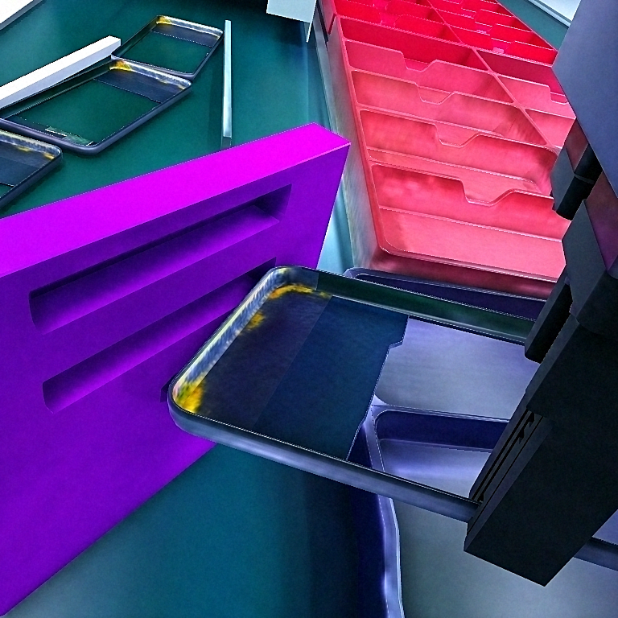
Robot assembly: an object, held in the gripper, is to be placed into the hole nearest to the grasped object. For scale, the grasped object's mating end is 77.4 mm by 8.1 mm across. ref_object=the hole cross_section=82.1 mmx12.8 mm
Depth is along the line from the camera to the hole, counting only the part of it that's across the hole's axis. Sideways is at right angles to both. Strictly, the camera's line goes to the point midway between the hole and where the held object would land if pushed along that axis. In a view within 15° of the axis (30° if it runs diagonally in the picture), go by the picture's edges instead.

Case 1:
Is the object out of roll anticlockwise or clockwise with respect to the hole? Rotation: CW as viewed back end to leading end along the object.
Clockwise
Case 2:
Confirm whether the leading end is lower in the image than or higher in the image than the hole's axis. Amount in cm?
0.73 cm higher
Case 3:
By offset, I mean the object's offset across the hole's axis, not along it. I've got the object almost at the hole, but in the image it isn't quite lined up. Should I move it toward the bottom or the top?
bottom
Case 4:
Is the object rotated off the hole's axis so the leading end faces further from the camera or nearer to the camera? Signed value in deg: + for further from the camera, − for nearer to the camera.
-4
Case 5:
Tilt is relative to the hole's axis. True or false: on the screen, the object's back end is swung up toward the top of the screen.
True
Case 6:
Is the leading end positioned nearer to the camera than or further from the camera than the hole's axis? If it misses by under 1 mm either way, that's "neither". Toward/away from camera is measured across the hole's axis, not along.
Further
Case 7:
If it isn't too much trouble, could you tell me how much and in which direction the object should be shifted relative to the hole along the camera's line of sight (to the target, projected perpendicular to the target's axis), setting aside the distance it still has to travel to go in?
4.0 mm toward the camera
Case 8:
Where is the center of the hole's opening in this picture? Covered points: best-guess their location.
(179, 324)
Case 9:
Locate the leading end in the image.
(225, 327)
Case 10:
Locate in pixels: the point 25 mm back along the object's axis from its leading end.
(309, 349)
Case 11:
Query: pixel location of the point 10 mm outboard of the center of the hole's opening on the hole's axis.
(204, 344)
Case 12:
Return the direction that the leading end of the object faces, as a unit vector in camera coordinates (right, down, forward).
[-0.95, -0.23, 0.22]
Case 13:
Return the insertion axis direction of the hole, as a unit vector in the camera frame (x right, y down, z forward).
[-0.77, -0.53, 0.36]
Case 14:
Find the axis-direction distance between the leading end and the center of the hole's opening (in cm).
1.01
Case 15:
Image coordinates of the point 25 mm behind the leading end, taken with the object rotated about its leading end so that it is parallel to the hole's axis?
(292, 378)
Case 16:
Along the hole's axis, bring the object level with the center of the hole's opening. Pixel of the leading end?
(201, 309)
